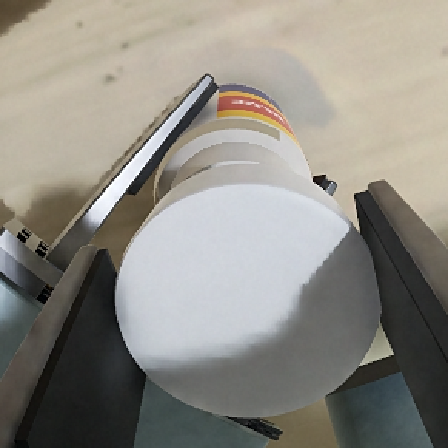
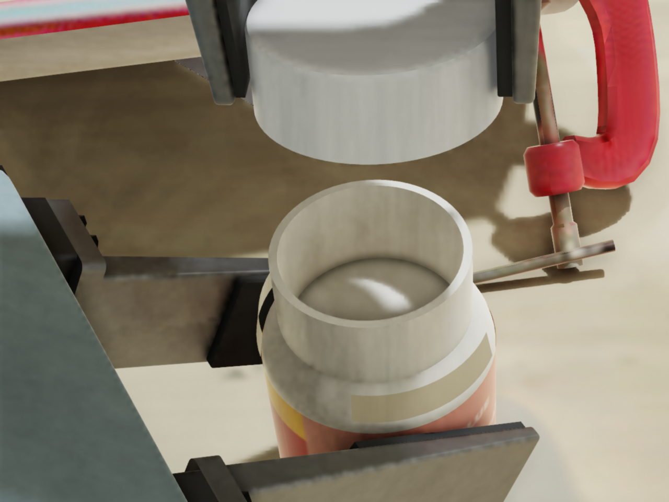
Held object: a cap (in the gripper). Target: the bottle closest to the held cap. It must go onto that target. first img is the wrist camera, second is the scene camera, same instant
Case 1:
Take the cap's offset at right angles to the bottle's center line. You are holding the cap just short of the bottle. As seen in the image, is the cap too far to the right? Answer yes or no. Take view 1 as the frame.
Yes

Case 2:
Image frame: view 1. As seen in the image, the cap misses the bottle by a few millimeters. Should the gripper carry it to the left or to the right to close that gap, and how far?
To the left, 2 mm

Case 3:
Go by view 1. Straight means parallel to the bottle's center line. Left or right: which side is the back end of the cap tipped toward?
Left

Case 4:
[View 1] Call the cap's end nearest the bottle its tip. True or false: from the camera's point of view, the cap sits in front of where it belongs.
True

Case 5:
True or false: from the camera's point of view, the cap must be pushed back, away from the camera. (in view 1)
True

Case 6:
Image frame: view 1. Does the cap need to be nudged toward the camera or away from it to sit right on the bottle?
Away from it

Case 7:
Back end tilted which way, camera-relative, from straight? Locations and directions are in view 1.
Toward the camera.

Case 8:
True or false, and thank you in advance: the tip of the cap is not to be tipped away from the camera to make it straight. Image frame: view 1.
True

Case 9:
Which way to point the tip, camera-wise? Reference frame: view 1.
Toward the camera.
